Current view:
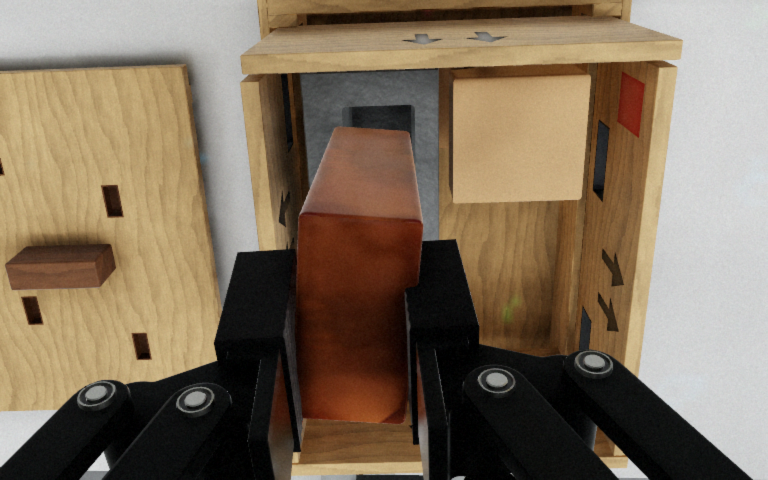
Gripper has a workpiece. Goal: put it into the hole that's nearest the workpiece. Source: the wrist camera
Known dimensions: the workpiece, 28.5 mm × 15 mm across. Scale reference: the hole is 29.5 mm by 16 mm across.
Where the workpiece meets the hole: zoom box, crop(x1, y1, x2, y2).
crop(190, 0, 620, 430)
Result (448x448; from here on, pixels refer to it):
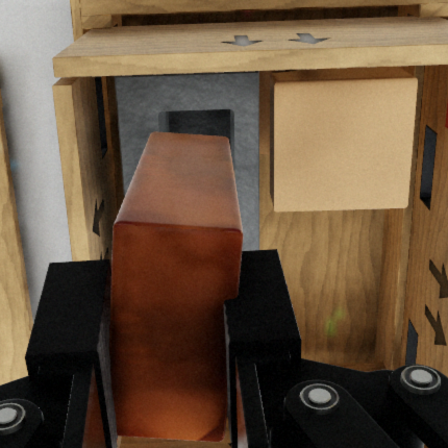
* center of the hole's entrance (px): (198,177)
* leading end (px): (185,205)
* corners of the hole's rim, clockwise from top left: (157,111), (234,109), (236,239), (165,241)
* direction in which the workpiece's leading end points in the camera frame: [0.01, -0.33, 0.94]
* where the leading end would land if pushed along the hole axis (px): (187,178)

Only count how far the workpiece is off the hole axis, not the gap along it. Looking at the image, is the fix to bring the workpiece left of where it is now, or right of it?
The fix is to bring it right.

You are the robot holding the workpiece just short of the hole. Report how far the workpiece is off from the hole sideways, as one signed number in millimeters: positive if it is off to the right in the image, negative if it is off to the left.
-2.3 mm

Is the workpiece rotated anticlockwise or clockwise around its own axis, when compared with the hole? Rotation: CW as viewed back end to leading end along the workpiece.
clockwise

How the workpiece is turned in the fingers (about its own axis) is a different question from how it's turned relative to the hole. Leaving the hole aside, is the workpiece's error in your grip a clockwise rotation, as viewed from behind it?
Yes

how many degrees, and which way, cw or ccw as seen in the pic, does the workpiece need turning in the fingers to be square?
7° ccw

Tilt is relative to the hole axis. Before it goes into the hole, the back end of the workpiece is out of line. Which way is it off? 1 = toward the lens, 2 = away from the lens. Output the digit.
1

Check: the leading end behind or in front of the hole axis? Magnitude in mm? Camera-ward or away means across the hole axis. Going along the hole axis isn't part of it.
behind, 0.4 mm
